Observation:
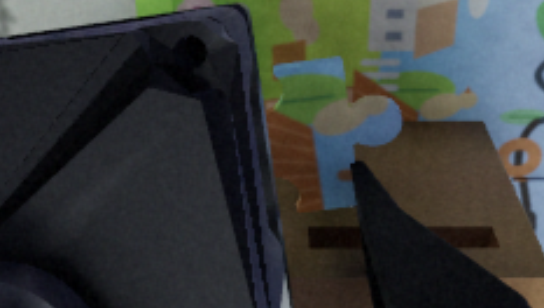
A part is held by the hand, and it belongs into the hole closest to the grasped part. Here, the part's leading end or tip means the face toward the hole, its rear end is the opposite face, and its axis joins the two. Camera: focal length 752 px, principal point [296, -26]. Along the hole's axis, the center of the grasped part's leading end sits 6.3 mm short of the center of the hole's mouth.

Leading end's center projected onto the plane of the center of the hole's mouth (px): [275, 233]

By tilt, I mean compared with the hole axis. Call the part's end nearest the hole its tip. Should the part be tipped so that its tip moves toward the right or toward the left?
Its tip should move toward the left.

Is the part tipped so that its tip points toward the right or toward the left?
Its tip points toward the right.
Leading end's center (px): [276, 213]
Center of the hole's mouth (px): [402, 237]

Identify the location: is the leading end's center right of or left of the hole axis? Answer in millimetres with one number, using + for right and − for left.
-31.9
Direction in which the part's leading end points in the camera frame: [0.11, 0.90, 0.42]
